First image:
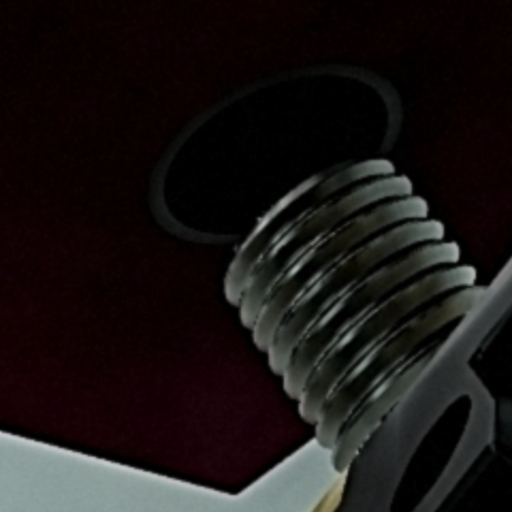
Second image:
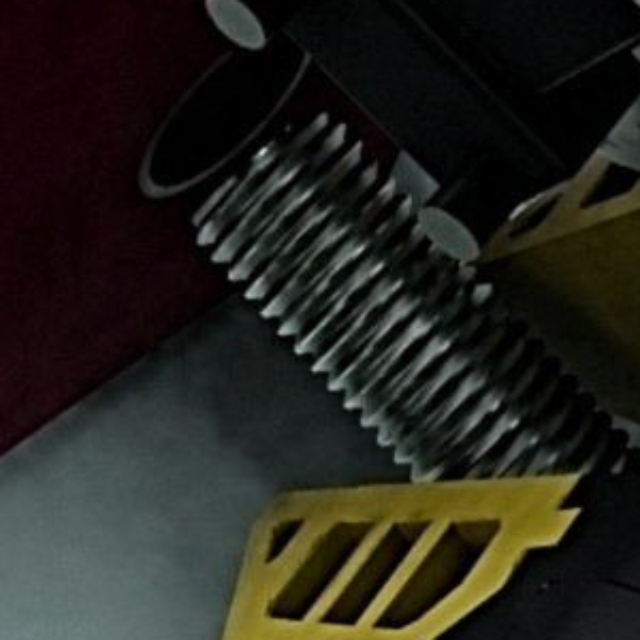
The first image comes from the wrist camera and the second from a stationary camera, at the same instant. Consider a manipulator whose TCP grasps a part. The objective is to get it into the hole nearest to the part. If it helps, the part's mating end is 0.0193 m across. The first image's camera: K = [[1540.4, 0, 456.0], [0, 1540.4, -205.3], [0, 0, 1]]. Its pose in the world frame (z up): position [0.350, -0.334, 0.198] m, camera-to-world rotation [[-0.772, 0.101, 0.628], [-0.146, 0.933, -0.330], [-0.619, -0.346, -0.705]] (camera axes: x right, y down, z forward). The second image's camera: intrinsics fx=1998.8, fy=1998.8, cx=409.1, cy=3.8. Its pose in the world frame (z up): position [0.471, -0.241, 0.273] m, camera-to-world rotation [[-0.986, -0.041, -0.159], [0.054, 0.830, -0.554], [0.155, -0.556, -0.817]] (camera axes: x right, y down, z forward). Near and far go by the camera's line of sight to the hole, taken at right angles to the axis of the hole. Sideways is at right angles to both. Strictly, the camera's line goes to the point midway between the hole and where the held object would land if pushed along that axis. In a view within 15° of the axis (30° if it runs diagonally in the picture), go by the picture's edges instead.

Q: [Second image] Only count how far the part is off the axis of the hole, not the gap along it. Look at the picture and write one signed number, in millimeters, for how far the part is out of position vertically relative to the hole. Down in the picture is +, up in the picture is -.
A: +2.3 mm
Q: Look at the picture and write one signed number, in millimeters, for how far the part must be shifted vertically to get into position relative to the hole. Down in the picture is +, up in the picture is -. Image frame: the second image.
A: -2.3 mm
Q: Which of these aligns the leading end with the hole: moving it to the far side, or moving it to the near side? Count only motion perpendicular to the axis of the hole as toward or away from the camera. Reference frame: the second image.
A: Near side
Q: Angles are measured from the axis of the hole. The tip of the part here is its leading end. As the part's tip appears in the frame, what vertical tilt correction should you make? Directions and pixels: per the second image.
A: Tip tilted down
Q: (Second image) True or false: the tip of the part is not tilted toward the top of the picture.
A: False
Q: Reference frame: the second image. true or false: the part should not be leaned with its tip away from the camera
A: false
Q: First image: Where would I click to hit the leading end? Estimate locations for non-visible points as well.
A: (304, 219)
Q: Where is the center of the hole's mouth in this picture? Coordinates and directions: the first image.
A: (279, 157)
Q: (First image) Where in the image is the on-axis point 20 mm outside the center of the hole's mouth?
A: (358, 341)
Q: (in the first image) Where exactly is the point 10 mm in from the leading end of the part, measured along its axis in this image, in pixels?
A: (364, 307)
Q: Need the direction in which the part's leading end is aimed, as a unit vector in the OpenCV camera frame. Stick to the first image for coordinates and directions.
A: [-0.59, -0.65, 0.48]
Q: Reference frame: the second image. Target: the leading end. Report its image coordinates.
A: (253, 161)
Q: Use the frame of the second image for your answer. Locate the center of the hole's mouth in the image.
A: (230, 107)
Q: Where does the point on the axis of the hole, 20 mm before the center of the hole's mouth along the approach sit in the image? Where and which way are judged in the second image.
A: (365, 238)
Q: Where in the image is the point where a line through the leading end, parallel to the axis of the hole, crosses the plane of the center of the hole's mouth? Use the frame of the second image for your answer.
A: (217, 126)
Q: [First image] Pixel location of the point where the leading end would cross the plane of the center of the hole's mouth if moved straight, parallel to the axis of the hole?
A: (283, 172)
